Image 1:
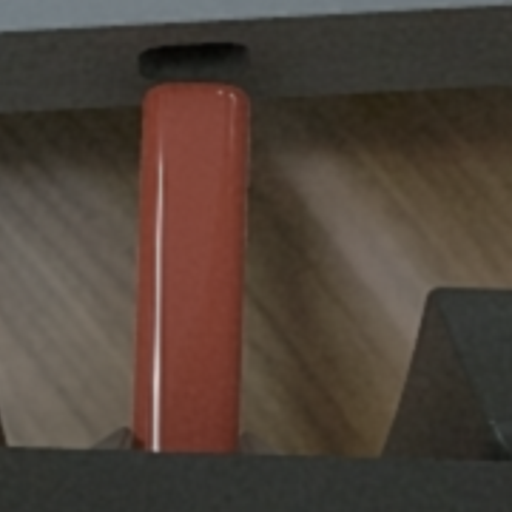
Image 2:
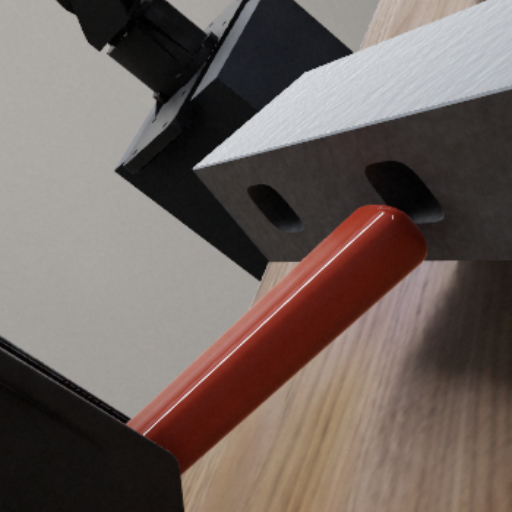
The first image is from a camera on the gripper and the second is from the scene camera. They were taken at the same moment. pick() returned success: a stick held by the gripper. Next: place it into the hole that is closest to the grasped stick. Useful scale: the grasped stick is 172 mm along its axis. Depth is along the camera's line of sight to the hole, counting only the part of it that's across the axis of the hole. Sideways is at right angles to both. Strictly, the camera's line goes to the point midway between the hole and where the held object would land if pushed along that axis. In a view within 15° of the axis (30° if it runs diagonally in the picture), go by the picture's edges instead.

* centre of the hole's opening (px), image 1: [194, 62]
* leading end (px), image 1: [197, 90]
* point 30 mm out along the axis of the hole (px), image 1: [204, 218]
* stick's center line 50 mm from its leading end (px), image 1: [188, 373]
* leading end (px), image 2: [403, 222]
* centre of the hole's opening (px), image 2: [403, 192]
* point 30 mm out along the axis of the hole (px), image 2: [289, 301]
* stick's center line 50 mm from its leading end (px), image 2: [199, 412]
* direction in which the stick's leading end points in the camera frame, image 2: [0.69, -0.64, 0.33]
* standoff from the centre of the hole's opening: 3.8 mm
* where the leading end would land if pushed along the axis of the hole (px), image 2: [416, 209]
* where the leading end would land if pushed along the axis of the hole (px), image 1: [196, 72]
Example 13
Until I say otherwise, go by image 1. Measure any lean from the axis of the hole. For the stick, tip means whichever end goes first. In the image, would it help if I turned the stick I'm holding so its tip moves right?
No
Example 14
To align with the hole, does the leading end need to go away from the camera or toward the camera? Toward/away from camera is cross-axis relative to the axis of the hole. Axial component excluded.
toward
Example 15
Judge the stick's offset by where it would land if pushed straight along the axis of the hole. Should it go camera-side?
Yes.
